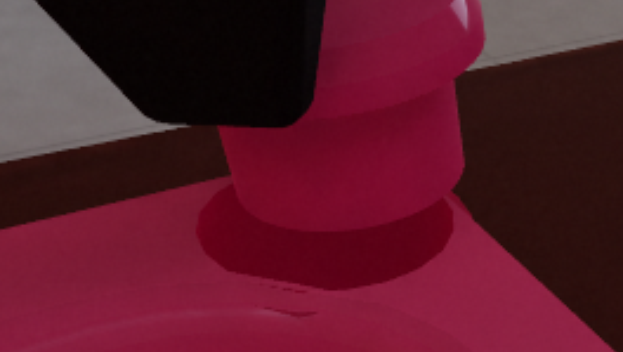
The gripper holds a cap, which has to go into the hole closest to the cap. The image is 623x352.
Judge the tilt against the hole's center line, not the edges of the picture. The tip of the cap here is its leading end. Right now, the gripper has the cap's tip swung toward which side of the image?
Right
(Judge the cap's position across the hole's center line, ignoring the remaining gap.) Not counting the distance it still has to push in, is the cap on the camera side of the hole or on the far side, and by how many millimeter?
On the far side, 4.4 mm.
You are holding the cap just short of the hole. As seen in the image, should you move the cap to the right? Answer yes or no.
No
